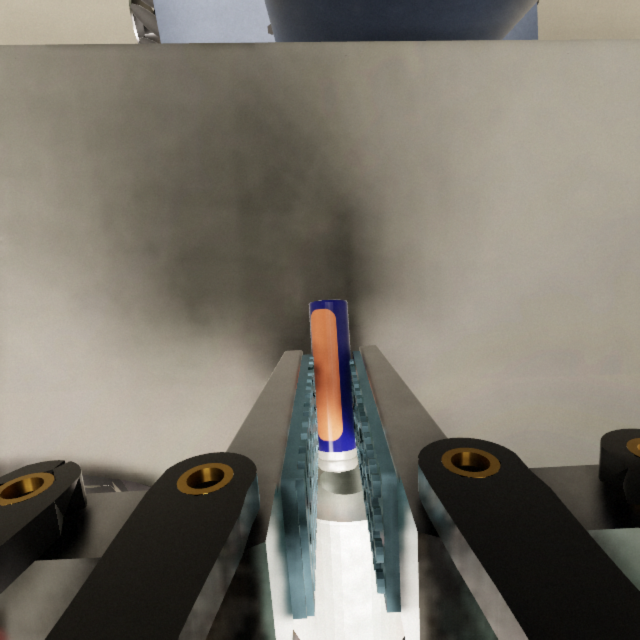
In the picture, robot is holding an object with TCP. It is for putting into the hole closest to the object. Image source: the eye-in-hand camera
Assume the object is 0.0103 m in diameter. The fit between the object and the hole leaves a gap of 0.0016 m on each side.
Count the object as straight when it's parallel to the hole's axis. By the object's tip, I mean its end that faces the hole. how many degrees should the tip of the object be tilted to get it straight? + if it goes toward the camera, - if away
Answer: -15°
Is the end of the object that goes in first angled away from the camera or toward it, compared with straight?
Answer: toward
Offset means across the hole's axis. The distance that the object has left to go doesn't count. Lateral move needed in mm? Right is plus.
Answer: 1.6 mm
